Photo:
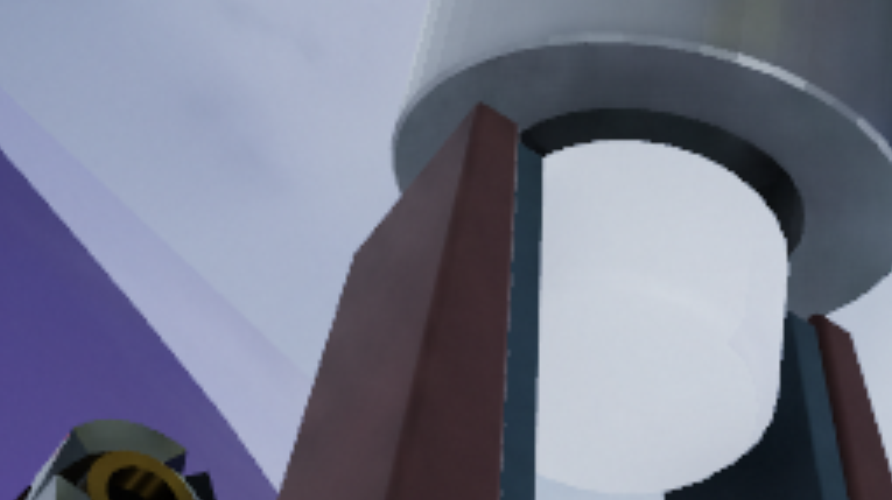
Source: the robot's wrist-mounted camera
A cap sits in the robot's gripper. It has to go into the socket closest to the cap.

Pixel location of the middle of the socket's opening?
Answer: (647, 205)

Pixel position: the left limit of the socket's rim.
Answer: (488, 179)

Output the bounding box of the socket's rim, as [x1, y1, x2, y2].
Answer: [493, 108, 805, 289]

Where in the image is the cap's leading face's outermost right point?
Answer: (786, 281)

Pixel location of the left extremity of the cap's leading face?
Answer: (484, 232)

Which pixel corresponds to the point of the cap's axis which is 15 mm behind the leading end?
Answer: (616, 376)

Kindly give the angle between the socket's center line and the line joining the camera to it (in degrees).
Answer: 57°

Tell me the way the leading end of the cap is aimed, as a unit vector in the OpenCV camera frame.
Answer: [0.14, -0.64, 0.75]

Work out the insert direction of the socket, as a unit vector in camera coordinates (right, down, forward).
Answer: [0.16, -0.81, 0.56]

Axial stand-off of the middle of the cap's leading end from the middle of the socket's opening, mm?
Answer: 7.7 mm

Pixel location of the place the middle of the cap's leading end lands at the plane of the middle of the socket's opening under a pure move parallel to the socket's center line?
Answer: (646, 187)

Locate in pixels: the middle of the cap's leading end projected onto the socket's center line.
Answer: (636, 273)

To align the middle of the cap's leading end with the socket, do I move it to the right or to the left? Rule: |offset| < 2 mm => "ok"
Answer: ok

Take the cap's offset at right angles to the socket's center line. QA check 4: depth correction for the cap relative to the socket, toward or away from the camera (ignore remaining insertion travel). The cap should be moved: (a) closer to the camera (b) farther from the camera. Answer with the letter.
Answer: b

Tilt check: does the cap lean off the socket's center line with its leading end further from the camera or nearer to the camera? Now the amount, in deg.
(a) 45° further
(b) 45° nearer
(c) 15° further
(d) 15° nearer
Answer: c
